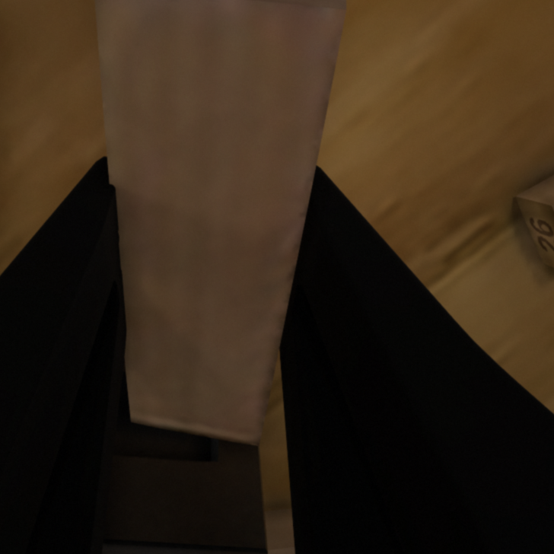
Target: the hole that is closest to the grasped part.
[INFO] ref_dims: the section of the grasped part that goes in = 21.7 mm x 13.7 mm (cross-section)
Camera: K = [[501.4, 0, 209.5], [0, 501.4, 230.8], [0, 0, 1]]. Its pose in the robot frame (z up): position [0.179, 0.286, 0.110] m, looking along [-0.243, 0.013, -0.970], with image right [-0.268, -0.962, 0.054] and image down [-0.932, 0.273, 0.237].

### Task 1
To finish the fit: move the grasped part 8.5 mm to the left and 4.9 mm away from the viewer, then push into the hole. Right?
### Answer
No. Tilt the grasped part's tail end 5.1° to the right, pivoting on its leading end. Turn it 9.6° anticlockwise, as seen from its tail end. Then make that move, and slide it straight in.
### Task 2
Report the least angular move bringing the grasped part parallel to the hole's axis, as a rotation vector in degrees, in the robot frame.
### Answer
[2, -1, -5]
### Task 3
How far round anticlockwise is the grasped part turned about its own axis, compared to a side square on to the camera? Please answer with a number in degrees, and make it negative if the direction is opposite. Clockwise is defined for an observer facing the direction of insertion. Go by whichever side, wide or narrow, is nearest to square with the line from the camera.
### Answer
-7.4
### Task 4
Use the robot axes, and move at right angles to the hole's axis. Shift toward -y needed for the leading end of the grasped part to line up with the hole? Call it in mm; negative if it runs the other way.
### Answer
-6.5
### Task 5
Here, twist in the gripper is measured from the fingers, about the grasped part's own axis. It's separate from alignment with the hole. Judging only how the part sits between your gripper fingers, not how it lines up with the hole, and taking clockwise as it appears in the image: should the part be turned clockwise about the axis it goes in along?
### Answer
No
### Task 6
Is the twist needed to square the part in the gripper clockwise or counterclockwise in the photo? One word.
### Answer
counterclockwise
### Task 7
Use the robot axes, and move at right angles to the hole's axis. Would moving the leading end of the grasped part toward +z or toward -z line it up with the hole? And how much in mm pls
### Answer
5.2 mm -z
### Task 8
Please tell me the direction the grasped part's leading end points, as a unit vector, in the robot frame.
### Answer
[-0.88, 0.27, -0.40]
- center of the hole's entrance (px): (152, 413)
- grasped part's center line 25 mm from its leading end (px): (207, 296)
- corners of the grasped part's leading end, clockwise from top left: (151, 358), (266, 378), (259, 447), (130, 423)
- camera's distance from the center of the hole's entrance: 10.6 cm
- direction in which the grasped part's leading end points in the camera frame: [-0.05, 0.79, 0.61]
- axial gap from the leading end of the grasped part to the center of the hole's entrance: 13.9 mm
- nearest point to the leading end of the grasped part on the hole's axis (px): (157, 369)
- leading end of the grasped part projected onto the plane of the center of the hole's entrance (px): (192, 443)
